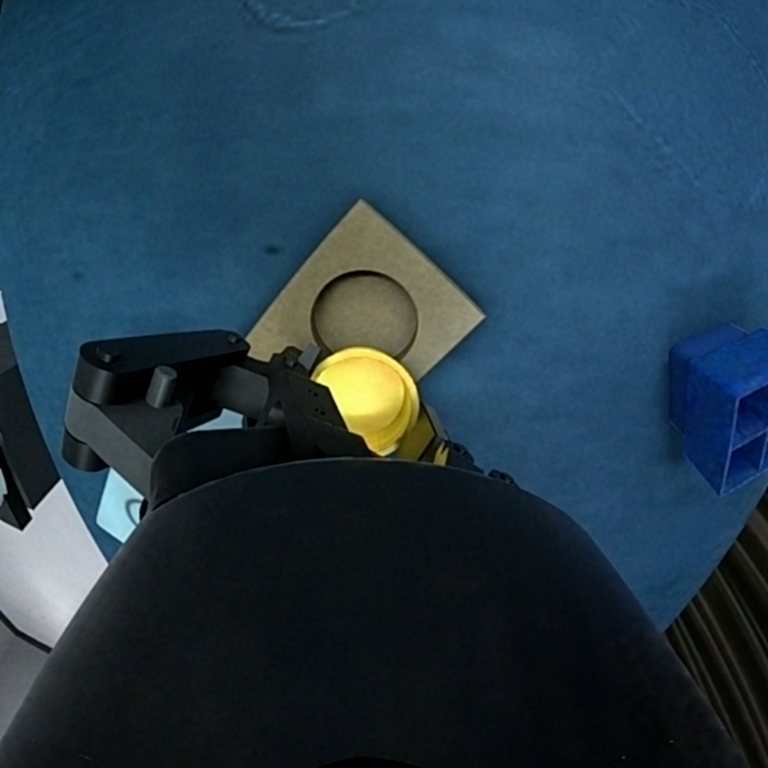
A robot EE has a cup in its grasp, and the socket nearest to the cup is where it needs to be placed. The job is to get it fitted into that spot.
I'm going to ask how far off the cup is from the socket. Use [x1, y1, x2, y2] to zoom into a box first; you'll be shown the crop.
[190, 180, 530, 520]
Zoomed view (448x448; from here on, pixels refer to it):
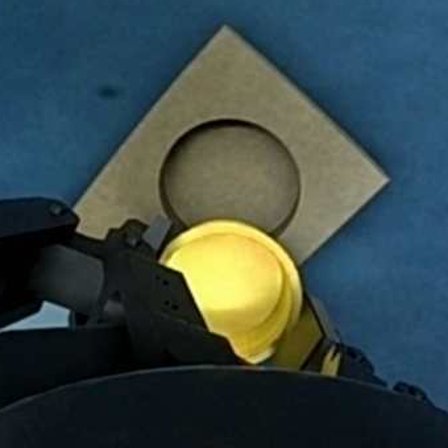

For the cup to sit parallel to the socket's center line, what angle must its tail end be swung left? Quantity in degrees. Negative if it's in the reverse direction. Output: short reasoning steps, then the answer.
Leading end at (224, 280)
10 mm back along its center line: (223, 290)
If it were straight, that would be at (221, 295)
The difference has a component of 1.3 px right
At about 3.18 px/mm, that's 1.3 / 3.18 = 0.4 mm
Its tail end leans asin(0.4 / 10) = 2° that way, so its leading end points left
Answer: 2

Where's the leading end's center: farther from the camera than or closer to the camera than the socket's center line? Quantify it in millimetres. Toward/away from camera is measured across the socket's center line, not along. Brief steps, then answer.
Leading end at (224, 280), socket at (228, 189)
Gap along the axis ≈ 7.8 mm
Pushed straight in, it lands at (226, 270)
Its miss has a component of 79.8 px farther from the camera
Scale that way ≈ 2.77 px/mm
Offset = 79.8 / 2.77 = 28.8 mm
Answer: Farther, 28.8 mm

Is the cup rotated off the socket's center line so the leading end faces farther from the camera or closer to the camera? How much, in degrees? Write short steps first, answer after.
If it were straight, the cup would be seen about 28° from end-on
It's seen about 19° from end-on
Its tail end leans 28 - 19 = 9° closer to the camera, so its leading end points farther from the camera
Answer: Farther, 9 deg
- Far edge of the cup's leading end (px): (212, 336)
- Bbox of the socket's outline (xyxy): [158, 118, 300, 254]
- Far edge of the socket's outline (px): (215, 252)
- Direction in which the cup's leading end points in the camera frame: [-0.04, -0.30, 0.95]
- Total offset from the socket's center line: 29.2 mm
